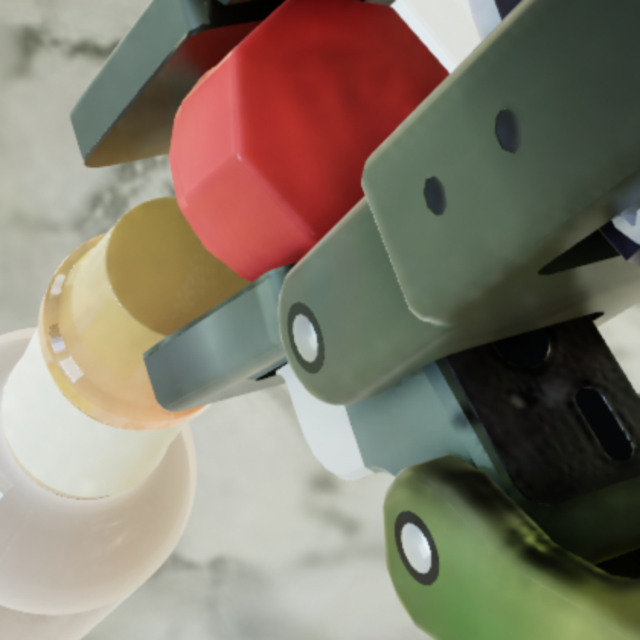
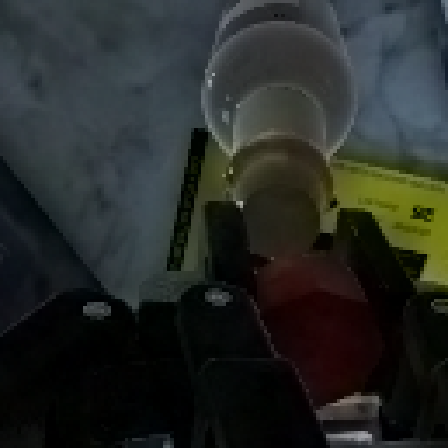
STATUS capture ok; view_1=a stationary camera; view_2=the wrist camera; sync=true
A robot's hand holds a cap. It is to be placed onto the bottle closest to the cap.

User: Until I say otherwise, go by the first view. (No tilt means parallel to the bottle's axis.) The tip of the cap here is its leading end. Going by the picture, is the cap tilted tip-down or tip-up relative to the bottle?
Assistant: tip-up
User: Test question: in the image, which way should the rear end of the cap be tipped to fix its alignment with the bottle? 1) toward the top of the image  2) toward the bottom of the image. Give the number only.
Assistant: 1
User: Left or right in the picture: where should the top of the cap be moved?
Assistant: Left
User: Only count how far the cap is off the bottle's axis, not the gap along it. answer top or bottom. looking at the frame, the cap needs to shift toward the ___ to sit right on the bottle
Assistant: top
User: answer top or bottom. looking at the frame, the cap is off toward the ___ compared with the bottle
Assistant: bottom
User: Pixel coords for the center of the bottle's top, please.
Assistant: (181, 266)
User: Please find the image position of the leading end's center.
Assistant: (283, 171)
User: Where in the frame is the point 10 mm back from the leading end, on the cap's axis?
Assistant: (331, 135)
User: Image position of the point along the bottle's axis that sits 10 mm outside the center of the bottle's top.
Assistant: (204, 231)
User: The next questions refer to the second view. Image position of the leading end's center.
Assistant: (301, 310)
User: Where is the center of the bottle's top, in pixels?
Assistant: (278, 223)
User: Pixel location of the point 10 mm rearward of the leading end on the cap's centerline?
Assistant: (311, 339)
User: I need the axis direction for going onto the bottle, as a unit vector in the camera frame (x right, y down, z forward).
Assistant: [0.17, -0.44, 0.88]
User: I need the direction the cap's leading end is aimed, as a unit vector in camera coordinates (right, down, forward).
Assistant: [0.01, -0.38, 0.92]
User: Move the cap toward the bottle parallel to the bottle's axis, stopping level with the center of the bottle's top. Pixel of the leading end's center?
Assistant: (299, 226)
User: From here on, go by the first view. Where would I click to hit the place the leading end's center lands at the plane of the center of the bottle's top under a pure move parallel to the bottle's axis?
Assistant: (193, 302)
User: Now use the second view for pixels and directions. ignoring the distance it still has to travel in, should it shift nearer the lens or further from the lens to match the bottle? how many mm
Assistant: nearer the lens, 0.9 mm
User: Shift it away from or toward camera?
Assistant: Toward
